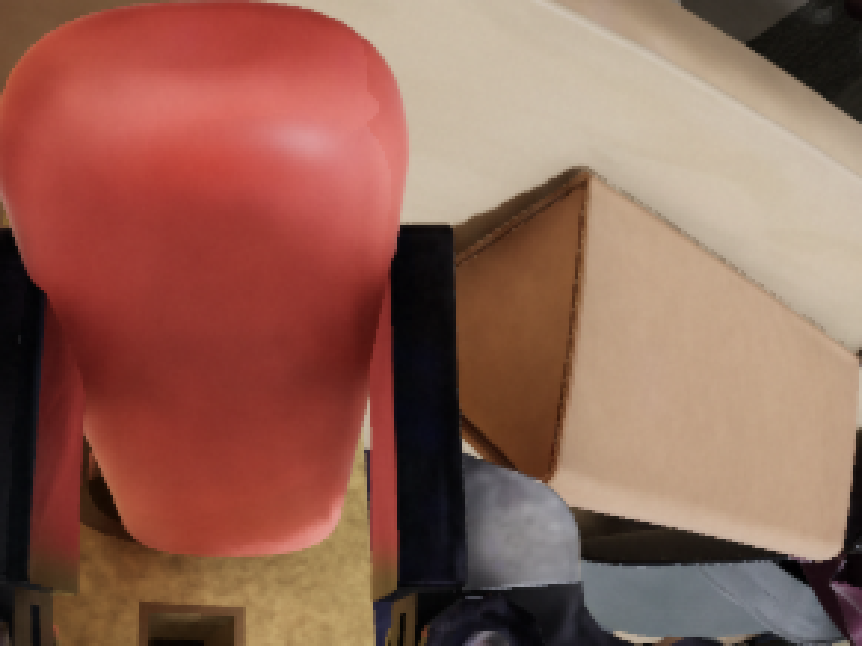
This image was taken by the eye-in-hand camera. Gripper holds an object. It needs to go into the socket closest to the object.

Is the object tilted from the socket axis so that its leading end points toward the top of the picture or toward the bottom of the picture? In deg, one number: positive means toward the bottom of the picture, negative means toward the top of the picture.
+1
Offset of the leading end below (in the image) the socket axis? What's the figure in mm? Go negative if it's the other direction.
+6
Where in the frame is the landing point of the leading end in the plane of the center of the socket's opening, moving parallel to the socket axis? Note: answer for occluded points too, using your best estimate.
(222, 510)
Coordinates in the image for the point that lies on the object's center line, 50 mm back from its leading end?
(220, 380)
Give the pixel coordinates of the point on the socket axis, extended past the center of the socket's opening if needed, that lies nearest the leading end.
(201, 468)
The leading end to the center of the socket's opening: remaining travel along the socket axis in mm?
7 mm
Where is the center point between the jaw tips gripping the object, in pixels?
(220, 250)
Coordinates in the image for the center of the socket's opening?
(194, 479)
